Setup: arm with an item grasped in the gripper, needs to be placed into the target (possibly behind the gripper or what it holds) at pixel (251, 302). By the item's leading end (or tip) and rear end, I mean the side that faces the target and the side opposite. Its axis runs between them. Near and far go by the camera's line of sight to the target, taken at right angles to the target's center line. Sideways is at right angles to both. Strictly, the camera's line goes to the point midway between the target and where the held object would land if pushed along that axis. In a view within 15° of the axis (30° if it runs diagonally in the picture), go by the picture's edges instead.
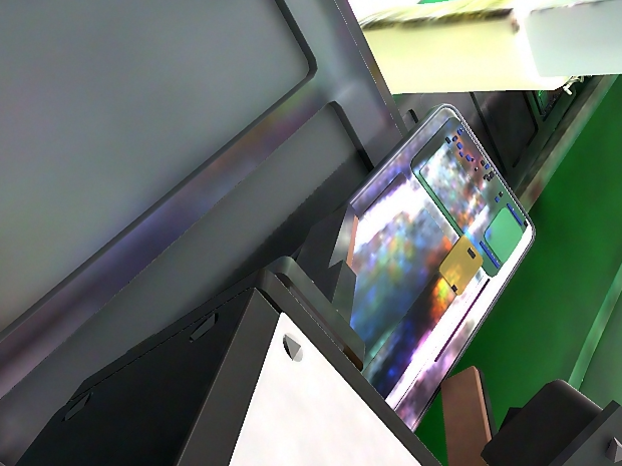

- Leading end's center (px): x=379, y=306
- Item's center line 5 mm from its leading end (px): x=387, y=306
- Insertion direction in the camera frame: [-0.72, -0.04, 0.69]
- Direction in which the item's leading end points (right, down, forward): [-0.58, 0.14, 0.80]
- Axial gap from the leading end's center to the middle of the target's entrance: 46.6 mm
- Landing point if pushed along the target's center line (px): x=302, y=285
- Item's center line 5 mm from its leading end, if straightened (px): x=388, y=308
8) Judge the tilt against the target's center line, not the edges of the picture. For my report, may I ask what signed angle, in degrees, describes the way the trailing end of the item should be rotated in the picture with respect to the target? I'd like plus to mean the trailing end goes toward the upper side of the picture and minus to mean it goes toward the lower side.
-6°
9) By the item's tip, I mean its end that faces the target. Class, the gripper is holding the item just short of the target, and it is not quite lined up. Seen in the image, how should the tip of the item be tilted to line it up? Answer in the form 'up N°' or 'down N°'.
up 6°
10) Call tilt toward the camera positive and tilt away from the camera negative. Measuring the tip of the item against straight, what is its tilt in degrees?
-13°
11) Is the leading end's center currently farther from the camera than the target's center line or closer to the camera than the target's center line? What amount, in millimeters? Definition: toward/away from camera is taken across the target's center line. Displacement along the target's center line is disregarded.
Farther, 22.9 mm
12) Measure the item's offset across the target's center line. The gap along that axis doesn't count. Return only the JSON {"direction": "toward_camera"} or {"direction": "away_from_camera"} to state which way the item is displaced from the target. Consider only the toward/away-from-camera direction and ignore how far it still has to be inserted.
{"direction": "away_from_camera"}
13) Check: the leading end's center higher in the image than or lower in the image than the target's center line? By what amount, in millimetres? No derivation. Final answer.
Higher, 13.0 mm
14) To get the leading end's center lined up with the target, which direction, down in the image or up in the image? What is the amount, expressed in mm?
Down, 13.0 mm
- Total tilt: 15 degrees
